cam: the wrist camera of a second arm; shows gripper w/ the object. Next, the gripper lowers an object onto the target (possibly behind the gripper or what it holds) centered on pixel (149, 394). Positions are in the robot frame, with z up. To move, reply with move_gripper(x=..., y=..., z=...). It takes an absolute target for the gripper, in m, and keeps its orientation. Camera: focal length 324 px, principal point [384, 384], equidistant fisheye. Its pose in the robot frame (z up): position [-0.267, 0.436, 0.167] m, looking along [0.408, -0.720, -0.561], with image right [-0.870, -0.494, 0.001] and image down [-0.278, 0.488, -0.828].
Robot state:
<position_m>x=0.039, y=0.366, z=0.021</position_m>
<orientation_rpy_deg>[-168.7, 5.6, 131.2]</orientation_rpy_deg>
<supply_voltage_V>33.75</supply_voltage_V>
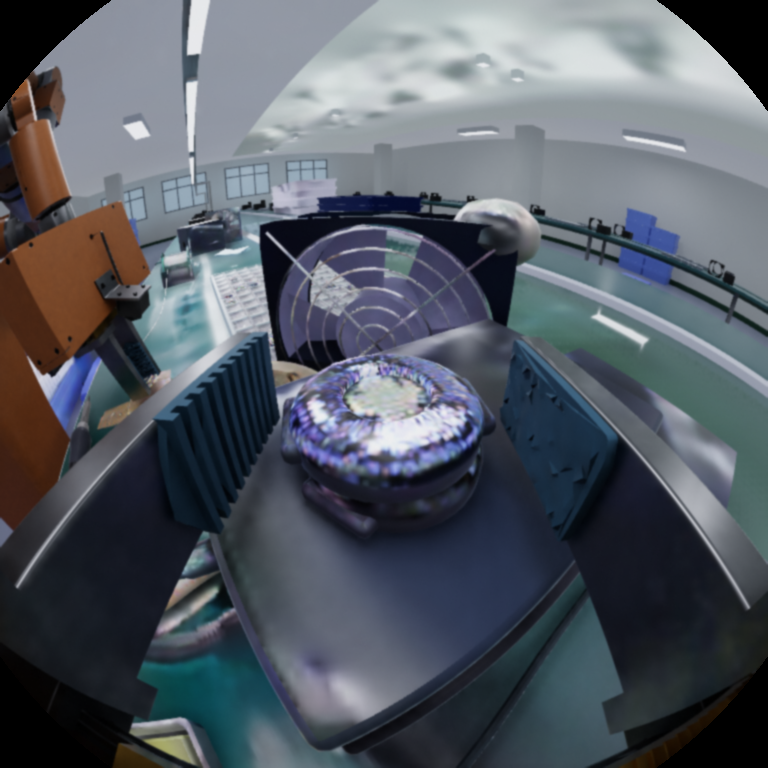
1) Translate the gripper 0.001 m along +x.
move_gripper(x=0.040, y=0.366, z=0.021)
